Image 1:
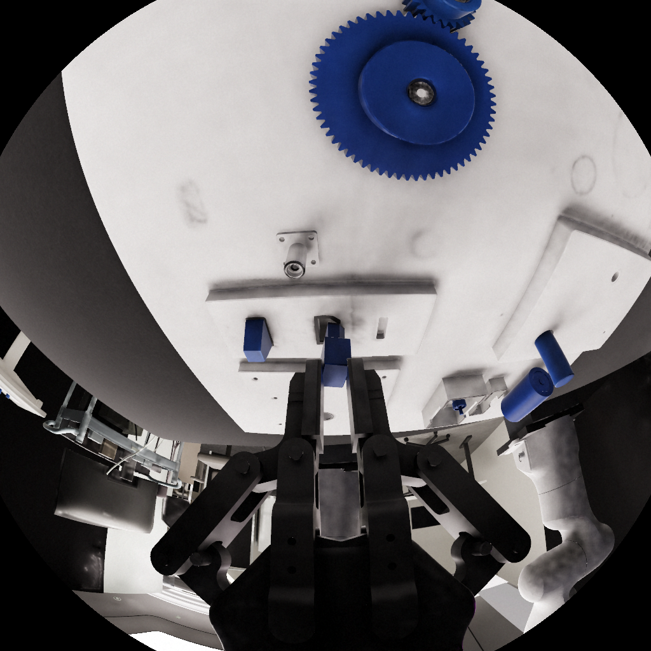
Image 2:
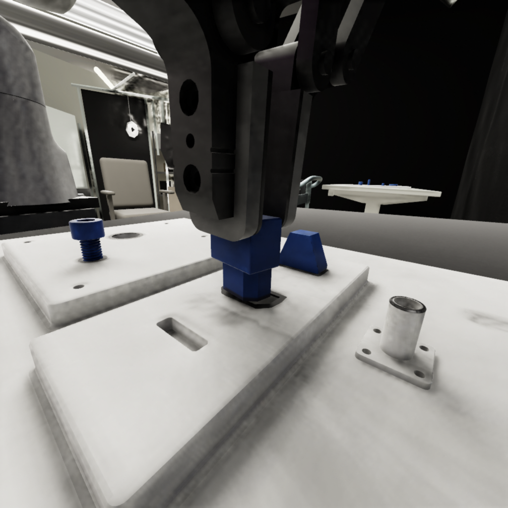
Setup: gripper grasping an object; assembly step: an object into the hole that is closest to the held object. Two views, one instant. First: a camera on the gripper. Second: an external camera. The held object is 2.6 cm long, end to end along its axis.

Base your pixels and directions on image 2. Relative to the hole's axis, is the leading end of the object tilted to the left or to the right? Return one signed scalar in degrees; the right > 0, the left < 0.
0
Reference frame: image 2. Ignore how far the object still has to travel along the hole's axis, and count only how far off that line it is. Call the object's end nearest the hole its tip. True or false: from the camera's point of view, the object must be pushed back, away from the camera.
True
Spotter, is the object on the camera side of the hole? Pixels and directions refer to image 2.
Yes
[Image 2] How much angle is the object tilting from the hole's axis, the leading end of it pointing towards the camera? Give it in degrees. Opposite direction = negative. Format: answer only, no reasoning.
+1
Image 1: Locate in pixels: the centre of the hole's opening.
(327, 330)
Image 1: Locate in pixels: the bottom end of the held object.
(334, 334)
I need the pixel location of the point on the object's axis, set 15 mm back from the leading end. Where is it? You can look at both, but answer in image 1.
(334, 358)
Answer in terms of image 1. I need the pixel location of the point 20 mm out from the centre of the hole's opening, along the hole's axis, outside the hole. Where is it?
(327, 362)
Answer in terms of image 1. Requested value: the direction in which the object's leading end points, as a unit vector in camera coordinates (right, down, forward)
[0.02, -0.74, 0.67]
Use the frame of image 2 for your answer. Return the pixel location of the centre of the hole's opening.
(250, 293)
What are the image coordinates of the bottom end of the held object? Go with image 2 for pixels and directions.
(243, 290)
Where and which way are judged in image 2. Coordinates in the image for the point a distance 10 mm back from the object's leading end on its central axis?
(243, 263)
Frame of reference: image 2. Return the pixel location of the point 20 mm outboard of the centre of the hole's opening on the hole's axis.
(252, 238)
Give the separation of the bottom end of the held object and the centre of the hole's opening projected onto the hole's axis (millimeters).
2 mm
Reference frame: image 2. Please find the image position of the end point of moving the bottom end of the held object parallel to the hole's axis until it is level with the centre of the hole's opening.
(243, 296)
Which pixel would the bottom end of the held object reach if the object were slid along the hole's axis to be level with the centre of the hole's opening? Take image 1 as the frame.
(334, 331)
